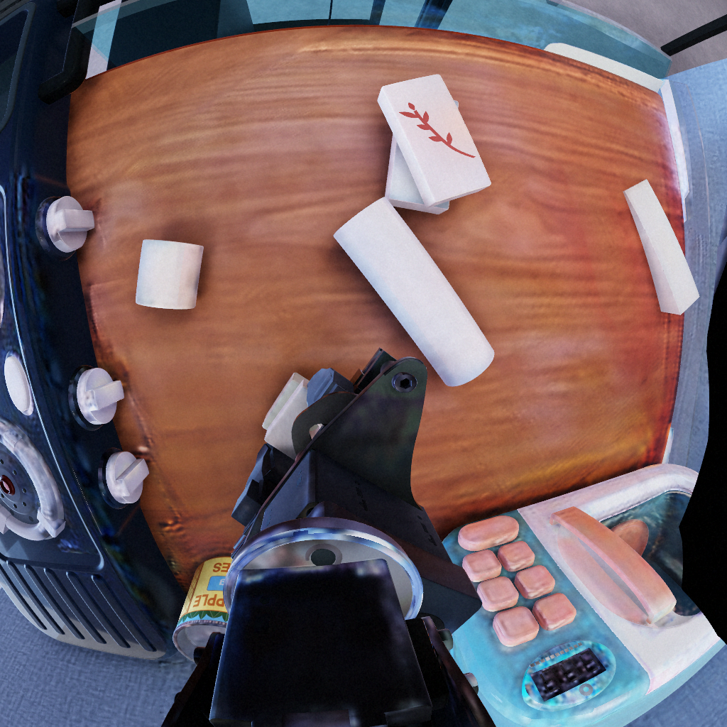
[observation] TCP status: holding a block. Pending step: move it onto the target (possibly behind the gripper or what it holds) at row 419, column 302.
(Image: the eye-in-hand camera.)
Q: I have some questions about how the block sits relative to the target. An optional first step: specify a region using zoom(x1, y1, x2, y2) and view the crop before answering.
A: zoom(200, 320, 400, 520)
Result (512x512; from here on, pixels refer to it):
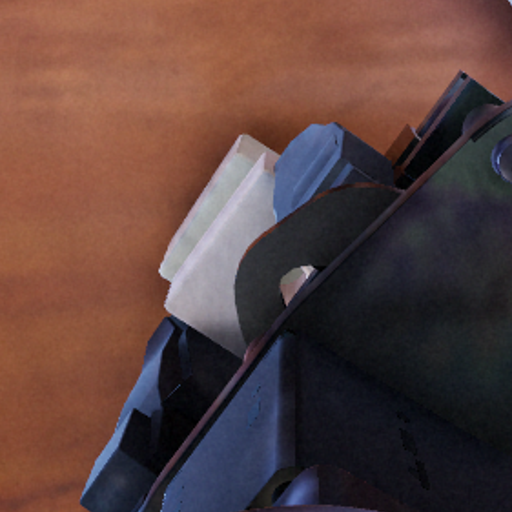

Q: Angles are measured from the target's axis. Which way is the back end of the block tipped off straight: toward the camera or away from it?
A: The back end is tipped toward the camera.

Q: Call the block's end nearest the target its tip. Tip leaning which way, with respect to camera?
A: Away from the camera.

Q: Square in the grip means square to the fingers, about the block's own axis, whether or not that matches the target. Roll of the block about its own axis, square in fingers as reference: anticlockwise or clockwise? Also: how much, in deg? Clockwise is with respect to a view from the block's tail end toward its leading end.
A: Clockwise, 1°

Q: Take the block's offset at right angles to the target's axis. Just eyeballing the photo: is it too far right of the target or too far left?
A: It's too far right.

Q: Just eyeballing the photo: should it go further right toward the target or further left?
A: It should go further left.

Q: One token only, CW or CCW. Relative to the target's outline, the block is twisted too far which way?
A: CW

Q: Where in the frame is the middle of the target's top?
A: (262, 256)

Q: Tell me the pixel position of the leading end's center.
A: (282, 259)

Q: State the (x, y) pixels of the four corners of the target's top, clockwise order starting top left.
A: (236, 149), (372, 236), (287, 353), (155, 274)

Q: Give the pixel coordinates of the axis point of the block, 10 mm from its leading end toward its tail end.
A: (282, 278)

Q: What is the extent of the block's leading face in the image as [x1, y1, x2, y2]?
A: [171, 148, 395, 363]

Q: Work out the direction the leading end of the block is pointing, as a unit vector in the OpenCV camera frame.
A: [-0.13, -0.18, 0.98]

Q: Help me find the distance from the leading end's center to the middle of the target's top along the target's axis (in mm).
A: 2.2 mm

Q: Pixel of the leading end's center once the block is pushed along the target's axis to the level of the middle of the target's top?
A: (283, 255)
